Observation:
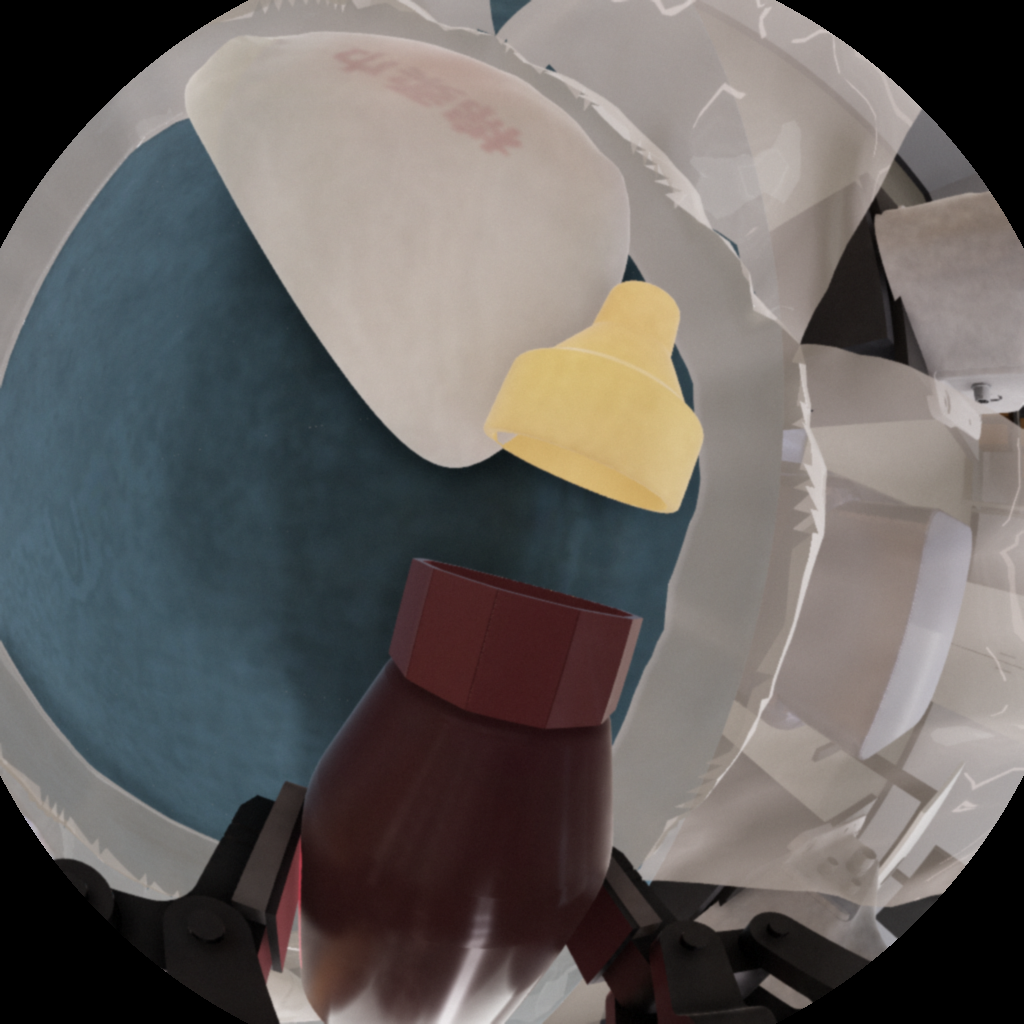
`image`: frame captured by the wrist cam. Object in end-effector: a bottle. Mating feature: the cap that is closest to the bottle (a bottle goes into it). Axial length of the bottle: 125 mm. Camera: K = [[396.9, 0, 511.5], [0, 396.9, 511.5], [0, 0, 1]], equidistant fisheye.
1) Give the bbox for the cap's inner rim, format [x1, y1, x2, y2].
[492, 431, 666, 510]

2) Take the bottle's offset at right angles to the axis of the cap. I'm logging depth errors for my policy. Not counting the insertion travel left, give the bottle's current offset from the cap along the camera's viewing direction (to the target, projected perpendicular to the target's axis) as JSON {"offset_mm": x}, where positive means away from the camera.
{"offset_mm": -18.4}

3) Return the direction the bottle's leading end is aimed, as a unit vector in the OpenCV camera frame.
[0.26, -0.96, 0.12]

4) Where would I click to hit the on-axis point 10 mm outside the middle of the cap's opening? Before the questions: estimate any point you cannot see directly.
(559, 518)

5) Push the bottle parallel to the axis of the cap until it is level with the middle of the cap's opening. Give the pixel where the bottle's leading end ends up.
(584, 457)

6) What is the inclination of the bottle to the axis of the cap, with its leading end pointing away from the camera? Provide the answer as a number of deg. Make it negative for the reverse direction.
7

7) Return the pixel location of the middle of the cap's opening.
(578, 473)

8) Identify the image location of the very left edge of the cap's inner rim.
(492, 438)

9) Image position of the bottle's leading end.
(528, 588)

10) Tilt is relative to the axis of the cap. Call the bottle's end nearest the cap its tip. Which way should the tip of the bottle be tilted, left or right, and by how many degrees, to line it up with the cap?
Right, 9 degrees

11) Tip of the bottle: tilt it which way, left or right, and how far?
9° to the right

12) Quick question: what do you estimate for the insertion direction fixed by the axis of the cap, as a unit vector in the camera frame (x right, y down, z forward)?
[0.39, -0.92, -0.01]

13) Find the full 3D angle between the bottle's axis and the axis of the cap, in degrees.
11°
